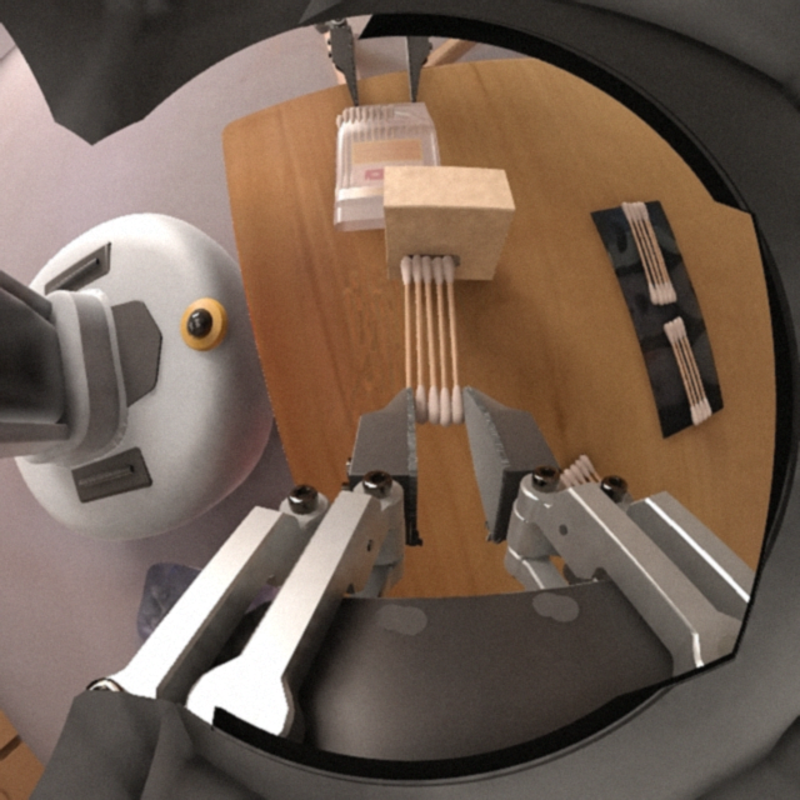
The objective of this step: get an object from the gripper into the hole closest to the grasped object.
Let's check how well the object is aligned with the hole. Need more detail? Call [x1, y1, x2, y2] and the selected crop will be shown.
[290, 230, 540, 480]
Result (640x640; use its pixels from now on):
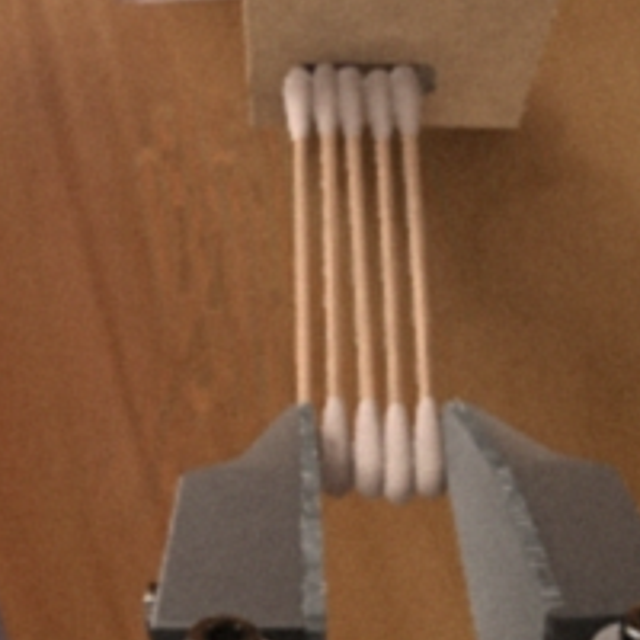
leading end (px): (352, 67)
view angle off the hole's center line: 52 deg
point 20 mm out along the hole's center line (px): (372, 183)
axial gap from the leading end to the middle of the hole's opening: 1.0 mm
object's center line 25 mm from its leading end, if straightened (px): (361, 200)
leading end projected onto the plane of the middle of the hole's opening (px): (352, 62)

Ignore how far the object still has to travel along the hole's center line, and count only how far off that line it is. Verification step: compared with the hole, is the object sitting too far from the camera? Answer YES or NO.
NO

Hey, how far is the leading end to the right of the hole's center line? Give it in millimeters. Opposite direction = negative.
-1.9

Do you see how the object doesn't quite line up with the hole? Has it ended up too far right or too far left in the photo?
It's ended up too far left.

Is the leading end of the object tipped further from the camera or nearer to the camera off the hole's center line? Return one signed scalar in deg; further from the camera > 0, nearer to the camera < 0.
-1

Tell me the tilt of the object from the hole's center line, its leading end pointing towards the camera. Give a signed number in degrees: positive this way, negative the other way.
1

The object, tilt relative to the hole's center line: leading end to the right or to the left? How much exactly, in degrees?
right, 1 deg
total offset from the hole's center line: 5.4 mm
